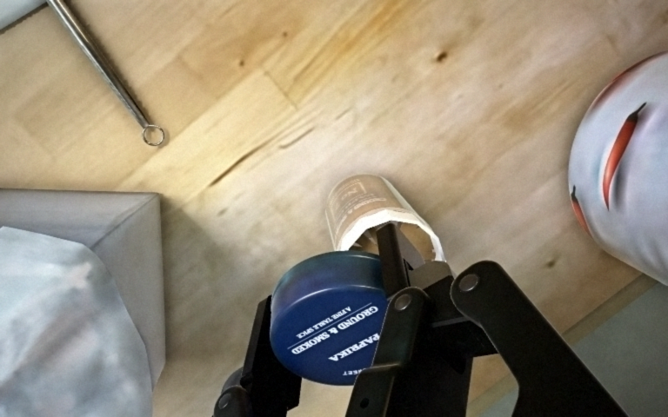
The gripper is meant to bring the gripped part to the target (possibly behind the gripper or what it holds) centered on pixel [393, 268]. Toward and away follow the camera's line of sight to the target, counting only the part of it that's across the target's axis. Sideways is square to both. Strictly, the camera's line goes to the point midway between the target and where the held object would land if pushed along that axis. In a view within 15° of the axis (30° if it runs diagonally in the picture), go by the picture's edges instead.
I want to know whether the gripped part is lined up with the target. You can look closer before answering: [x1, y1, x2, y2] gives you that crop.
[120, 17, 520, 417]
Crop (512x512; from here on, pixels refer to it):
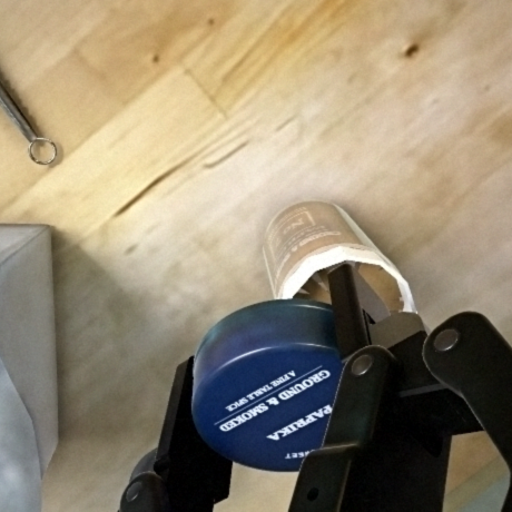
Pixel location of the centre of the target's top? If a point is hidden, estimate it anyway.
[350, 321]
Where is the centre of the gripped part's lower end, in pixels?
[288, 368]
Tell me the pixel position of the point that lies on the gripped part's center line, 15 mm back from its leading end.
[290, 412]
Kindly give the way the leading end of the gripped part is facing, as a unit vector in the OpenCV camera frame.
[-0.03, -0.60, 0.80]
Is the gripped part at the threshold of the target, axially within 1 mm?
no
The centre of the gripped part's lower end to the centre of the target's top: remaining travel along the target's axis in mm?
38.7 mm
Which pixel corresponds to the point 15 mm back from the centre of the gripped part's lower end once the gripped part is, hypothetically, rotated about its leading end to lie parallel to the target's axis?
[294, 393]
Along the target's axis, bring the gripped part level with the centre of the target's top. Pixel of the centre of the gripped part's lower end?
[276, 319]
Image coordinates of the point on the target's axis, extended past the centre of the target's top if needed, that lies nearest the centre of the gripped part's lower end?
[376, 370]
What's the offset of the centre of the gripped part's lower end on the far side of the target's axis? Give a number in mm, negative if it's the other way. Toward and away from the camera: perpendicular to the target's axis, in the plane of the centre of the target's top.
-10.2
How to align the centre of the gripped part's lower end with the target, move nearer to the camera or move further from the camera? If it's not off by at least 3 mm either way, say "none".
further
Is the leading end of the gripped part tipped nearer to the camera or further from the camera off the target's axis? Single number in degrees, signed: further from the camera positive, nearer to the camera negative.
-21
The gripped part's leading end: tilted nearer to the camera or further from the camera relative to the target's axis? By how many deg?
nearer, 21°
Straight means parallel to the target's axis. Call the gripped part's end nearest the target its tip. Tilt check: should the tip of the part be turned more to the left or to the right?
left
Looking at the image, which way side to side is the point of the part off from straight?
Right
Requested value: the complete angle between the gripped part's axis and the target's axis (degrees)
23°
